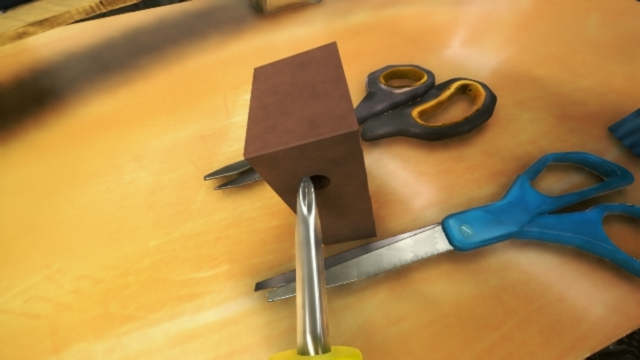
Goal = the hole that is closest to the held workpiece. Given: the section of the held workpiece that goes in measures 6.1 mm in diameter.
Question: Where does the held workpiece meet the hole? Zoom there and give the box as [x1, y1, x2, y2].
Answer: [190, 130, 400, 340]
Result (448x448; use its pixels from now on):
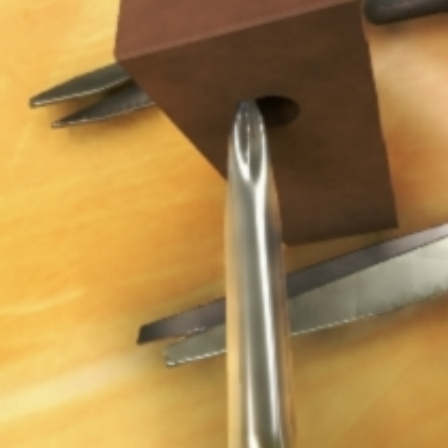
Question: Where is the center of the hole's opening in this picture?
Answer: (270,113)
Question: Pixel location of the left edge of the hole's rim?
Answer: (240,115)
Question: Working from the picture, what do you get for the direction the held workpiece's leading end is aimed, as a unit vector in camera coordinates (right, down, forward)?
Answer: [-0.07, -0.87, 0.49]
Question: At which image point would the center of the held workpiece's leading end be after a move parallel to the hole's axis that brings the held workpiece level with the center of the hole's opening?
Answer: (246,98)
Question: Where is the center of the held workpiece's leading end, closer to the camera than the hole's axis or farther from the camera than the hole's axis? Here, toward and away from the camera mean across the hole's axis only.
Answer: Closer
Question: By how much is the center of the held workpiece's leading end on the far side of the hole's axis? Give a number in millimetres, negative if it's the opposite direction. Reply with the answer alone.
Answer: -4
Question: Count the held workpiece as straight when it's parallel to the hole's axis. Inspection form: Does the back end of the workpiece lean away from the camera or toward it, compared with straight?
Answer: The back end leans 3° away from the camera.
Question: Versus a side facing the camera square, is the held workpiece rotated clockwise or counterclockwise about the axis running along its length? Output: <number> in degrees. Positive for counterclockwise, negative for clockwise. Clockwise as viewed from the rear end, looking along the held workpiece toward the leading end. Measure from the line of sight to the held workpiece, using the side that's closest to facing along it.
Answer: +2
